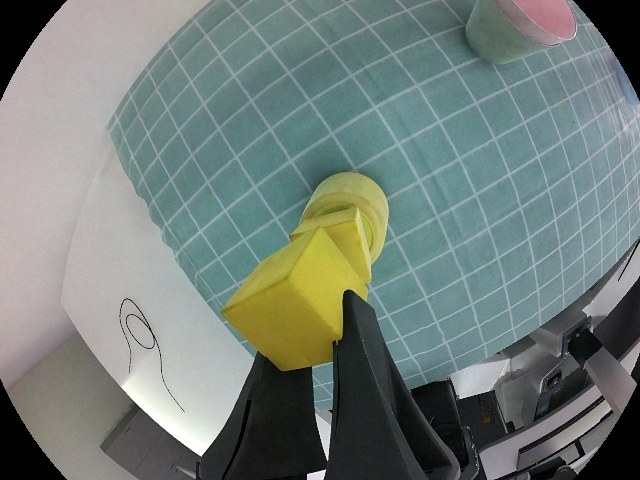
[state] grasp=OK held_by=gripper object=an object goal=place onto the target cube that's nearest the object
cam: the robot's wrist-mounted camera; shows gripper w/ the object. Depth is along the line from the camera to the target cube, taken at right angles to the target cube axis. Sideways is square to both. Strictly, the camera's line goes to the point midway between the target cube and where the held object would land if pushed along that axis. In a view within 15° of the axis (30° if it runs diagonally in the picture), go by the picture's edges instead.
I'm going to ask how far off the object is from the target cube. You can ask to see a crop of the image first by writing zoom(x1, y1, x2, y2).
zoom(220, 180, 400, 360)
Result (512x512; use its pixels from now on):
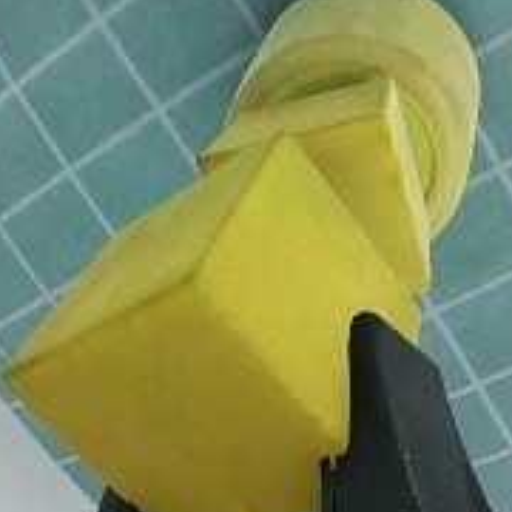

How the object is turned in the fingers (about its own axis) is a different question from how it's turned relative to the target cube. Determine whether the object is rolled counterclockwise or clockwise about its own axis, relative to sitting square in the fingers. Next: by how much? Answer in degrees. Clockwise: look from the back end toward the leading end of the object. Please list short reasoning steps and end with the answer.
Across its leading end, its midline runs from [192, 183] to [328, 350]
Square in the fingers, that would run from [195, 181] to [324, 351]
So it's rolled about 2° counterclockwise
Answer: Counterclockwise, 2°

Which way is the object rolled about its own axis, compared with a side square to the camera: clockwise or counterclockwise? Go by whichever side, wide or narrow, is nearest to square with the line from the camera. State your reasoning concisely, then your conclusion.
Across its leading end, its midline runs from [192, 183] to [328, 350]
Square to the camera, that would run from [161, 222] to [366, 319]
So it's rolled about 32° clockwise
Answer: Clockwise

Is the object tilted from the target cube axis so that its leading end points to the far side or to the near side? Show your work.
Leading end at [263, 271]
30 mm back along its center line: [194, 415]
If it were straight, that would be at [207, 389]
The difference has a component of 31.0 px to the far side
At about 6.43 px/mm, that's 31.0 / 6.43 = 4.8 mm
Its back end leans asin(4.8 / 30) = 9° that way, so its leading end points to the near side
Answer: Near side

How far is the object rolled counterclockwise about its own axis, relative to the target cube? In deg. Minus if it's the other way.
18

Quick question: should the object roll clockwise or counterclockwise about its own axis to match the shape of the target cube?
Clockwise

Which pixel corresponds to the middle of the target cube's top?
[313, 227]

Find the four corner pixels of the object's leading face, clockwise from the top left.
[115, 231], [286, 124], [423, 310], [246, 382]

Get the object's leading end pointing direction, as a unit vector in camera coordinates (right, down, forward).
[0.24, -0.44, 0.86]

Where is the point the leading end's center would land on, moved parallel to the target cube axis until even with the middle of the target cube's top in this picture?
[288, 219]

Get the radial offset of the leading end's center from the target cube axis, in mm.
4.8 mm
